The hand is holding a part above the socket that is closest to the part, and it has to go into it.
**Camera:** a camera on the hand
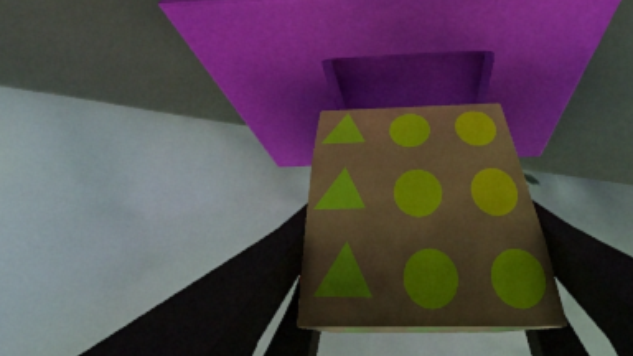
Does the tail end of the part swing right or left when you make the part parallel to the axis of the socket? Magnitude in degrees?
0°

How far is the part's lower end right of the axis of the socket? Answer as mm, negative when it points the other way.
0

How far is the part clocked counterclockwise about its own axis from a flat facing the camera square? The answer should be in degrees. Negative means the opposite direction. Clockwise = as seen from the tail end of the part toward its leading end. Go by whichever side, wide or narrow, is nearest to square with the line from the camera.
1

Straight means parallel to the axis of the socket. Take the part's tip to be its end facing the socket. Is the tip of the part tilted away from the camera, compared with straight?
No
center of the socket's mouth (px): x=410, y=108
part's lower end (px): x=412, y=149
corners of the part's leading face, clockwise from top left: x=320, y=110, x=502, y=102, x=478, y=176, x=352, y=180
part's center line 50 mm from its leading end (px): x=418, y=305
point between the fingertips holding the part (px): x=417, y=198
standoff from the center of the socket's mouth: 20 mm
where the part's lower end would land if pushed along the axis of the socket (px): x=411, y=108
